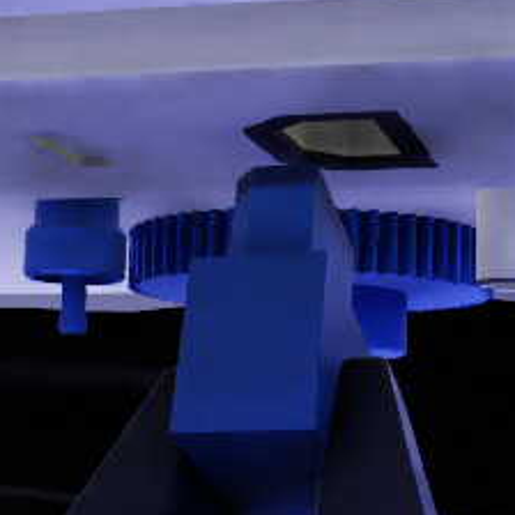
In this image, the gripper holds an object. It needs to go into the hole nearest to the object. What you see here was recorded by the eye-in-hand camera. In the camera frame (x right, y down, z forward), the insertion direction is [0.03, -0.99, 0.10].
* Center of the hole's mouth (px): (340, 144)
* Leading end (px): (295, 213)
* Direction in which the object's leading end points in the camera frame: [0.07, -0.89, 0.46]
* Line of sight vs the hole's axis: 77°
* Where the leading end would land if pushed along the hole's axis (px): (297, 143)
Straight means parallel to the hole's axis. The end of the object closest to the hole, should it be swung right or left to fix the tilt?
It should be swung left.
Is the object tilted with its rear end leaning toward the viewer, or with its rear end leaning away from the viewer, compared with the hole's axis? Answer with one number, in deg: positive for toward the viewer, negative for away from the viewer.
22
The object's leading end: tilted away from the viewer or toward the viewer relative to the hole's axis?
Away
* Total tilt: 22°
